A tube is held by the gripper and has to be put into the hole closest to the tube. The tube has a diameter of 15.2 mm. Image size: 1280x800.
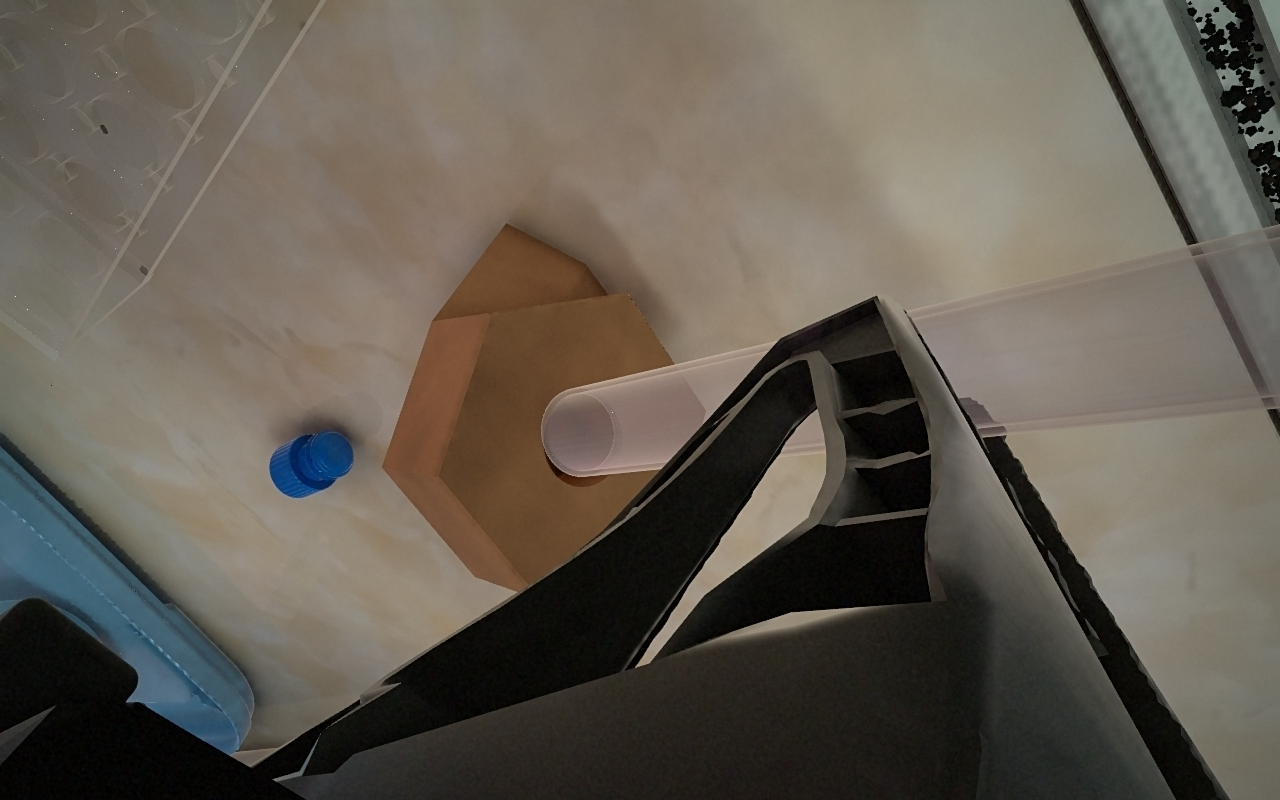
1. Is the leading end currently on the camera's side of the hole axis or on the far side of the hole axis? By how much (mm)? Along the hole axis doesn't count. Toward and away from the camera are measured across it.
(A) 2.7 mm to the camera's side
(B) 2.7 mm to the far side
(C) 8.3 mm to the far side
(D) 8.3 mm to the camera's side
A
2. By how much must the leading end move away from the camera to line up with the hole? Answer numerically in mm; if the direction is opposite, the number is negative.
2.7
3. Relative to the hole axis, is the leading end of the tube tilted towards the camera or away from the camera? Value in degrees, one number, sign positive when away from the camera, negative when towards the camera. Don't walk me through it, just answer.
2
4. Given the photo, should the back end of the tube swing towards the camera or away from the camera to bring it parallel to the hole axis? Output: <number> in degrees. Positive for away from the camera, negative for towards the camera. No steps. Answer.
2
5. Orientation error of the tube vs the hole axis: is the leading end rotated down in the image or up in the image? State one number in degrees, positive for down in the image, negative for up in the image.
7
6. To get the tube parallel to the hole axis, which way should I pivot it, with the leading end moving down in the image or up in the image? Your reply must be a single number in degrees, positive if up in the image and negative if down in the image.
7
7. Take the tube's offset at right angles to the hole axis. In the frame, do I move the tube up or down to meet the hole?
down
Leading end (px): (580,432)
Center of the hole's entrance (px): (584,440)
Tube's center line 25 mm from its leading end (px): (663,418)
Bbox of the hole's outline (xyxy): [543, 394, 622, 487]
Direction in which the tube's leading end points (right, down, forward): [-0.55, 0.11, 0.83]
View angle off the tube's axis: 30°
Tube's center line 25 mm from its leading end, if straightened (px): (667,437)
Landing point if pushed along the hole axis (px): (571,431)
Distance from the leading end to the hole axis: 3.0 mm
